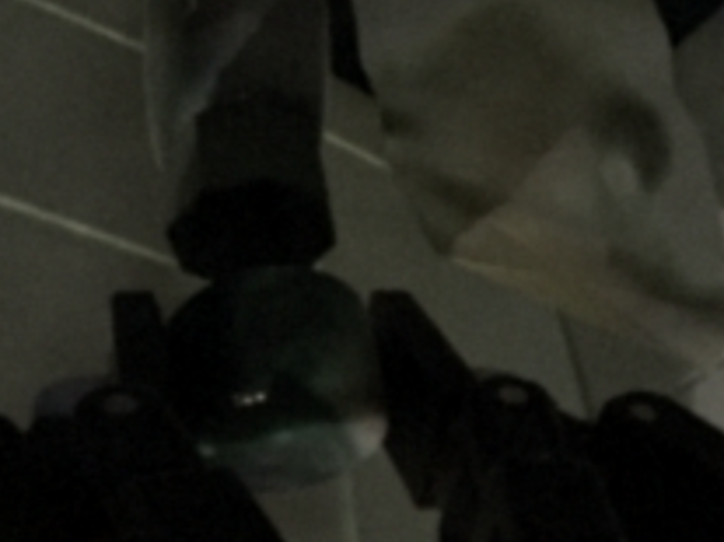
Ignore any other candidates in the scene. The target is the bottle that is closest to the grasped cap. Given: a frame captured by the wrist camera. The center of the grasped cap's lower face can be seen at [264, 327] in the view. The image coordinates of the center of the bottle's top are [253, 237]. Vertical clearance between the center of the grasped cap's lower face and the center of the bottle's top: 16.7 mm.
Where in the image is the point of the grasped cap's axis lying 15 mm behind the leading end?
[276, 402]

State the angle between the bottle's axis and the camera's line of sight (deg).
50

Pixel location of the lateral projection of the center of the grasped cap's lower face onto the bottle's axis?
[261, 313]

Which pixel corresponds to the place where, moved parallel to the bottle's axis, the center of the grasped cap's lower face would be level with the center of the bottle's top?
[256, 252]

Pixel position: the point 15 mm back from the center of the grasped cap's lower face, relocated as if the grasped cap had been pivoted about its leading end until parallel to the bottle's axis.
[271, 403]

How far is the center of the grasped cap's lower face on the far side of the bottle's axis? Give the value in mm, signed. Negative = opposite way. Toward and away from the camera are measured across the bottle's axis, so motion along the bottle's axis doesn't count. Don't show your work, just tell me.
4

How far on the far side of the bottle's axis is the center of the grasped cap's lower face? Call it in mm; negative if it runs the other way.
4

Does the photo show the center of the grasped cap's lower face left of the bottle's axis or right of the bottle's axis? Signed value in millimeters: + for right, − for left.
0

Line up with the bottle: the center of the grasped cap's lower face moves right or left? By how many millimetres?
0 mm
